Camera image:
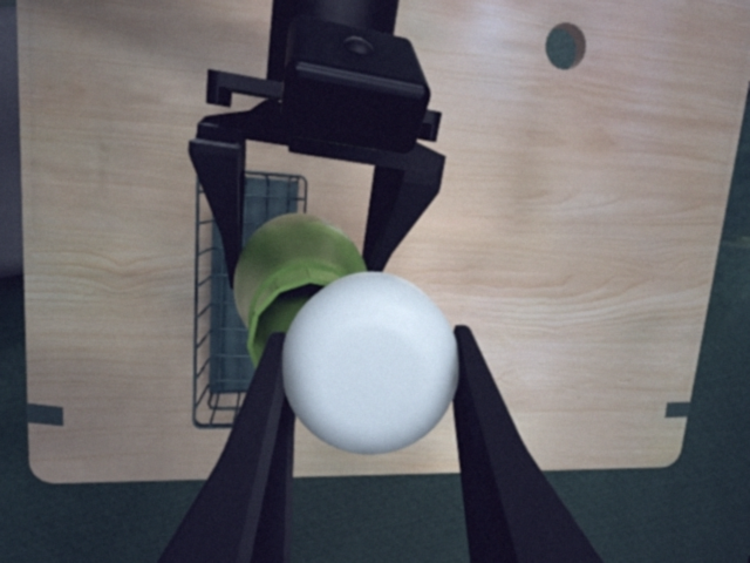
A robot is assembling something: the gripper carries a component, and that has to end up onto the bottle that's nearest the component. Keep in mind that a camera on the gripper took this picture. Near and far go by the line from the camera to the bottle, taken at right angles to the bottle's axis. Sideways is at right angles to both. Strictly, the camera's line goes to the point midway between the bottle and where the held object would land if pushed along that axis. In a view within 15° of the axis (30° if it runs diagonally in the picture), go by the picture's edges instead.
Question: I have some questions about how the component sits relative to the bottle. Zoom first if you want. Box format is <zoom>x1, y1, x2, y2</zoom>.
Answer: <zoom>150, 180, 490, 520</zoom>
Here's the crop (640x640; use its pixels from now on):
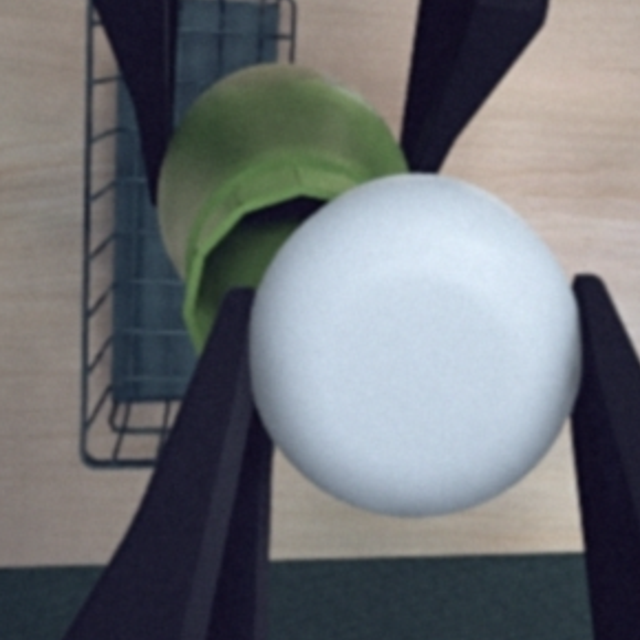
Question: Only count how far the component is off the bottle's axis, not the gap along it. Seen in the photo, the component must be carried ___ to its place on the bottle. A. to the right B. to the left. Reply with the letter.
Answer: B
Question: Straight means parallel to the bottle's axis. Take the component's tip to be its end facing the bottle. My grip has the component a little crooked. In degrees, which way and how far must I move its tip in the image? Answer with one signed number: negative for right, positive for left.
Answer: 8°
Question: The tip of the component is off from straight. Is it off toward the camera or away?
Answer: away
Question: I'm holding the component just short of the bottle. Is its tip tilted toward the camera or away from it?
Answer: Away from the camera.
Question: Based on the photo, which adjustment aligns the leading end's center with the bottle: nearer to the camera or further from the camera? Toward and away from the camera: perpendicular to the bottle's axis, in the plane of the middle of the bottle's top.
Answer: nearer
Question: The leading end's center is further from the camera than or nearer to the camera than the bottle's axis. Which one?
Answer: further
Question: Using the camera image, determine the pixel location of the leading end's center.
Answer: (416, 317)
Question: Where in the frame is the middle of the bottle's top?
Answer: (306, 304)
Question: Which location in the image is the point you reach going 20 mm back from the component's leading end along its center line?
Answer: (416, 351)
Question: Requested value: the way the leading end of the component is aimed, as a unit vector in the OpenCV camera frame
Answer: [-0.01, -0.08, 1.00]
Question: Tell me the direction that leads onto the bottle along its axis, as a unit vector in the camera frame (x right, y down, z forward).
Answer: [-0.18, -0.16, 0.97]
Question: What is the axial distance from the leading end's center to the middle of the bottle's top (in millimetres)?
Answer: 9
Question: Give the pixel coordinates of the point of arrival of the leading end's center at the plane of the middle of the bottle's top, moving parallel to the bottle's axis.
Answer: (406, 301)
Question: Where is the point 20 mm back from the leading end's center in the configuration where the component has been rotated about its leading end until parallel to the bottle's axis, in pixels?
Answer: (443, 363)
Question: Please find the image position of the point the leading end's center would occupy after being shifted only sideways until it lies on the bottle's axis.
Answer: (310, 321)
